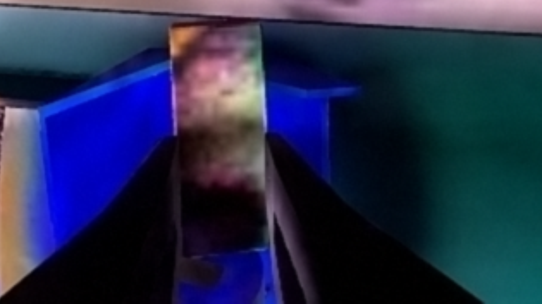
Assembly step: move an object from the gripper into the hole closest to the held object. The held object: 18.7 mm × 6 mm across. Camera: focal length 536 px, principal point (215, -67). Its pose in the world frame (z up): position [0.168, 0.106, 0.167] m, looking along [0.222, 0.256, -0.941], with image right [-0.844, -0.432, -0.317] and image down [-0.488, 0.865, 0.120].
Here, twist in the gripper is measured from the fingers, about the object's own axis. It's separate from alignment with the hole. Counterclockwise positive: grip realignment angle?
-6°
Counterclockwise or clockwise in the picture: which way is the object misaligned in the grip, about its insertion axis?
counterclockwise
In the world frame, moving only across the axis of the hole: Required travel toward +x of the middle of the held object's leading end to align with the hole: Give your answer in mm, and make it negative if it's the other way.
9.9
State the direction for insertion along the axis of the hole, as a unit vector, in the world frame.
[-0.47, 0.88, 0.00]
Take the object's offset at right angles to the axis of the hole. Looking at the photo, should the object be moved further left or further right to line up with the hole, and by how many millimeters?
Further left, 10.1 mm
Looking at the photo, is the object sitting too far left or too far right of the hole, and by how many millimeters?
Too far right, 10.1 mm
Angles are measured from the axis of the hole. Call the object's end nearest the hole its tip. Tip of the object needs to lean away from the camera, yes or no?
Yes
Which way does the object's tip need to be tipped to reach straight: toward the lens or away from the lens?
Away from the lens, by 5°.
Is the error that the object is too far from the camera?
No
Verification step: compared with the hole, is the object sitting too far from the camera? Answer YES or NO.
NO
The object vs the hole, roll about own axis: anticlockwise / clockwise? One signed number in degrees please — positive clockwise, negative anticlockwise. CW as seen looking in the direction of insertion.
-24
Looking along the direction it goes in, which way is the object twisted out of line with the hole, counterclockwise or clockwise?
It's twisted 24° counterclockwise out of line.
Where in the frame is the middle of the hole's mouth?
(177, 267)
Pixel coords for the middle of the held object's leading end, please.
(224, 246)
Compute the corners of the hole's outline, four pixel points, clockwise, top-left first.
(143, 247), (225, 265), (215, 289), (129, 269)
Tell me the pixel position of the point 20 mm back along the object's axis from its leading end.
(220, 152)
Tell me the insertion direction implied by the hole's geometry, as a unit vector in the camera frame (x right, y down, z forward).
[0.02, 0.99, 0.12]
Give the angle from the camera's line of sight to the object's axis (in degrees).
57
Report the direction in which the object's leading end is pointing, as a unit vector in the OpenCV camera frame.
[0.04, 1.00, 0.04]
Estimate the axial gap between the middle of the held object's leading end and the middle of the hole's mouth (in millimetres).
8.3
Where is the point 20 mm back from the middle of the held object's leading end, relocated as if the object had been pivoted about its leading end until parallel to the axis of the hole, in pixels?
(223, 156)
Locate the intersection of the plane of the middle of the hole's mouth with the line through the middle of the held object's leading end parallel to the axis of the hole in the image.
(225, 282)
